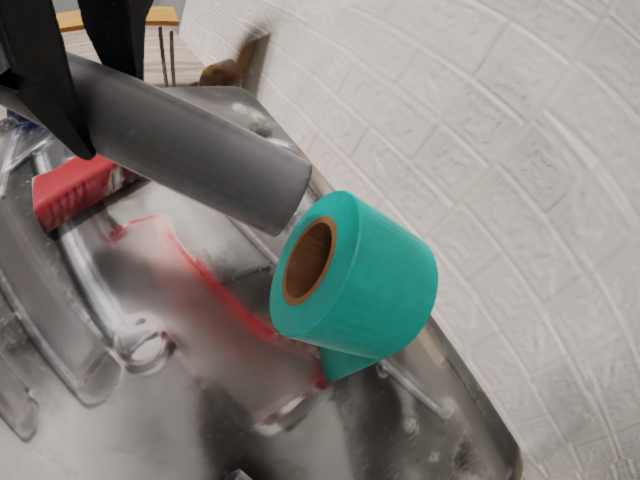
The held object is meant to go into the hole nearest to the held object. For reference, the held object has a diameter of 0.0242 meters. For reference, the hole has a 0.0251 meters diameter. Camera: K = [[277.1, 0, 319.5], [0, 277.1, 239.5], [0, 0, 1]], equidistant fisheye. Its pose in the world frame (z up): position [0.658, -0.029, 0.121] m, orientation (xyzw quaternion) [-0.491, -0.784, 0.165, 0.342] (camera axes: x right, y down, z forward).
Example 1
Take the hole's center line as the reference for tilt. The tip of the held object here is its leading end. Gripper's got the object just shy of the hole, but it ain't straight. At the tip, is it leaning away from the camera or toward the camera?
Toward

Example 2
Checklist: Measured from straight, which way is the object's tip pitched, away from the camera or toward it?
The tip is pitched 3.8° toward the camera.

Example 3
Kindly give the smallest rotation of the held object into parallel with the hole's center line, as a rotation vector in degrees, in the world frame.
[-3, 0, 2]

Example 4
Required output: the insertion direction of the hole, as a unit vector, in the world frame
[-0.26, 0.93, -0.24]

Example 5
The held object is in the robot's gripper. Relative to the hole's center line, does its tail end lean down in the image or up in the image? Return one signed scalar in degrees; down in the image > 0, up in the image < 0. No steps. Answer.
+1.1

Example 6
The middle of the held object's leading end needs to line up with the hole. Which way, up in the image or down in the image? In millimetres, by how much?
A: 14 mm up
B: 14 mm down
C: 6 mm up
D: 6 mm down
B

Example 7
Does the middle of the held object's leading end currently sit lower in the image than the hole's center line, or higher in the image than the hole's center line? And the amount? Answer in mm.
higher, 14 mm

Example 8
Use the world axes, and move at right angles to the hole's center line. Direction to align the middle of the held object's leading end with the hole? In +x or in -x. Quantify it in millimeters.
+x, 10 mm
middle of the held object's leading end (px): (290, 199)
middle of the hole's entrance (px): (306, 259)
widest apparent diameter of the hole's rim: 82 px
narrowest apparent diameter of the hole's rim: 34 px
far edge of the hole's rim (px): (294, 250)
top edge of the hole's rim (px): (325, 222)
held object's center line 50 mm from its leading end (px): (138, 126)
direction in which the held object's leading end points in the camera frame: [0.84, 0.40, 0.37]
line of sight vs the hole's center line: 65.4°
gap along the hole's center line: 13 mm
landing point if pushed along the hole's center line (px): (326, 219)
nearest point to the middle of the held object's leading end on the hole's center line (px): (269, 242)
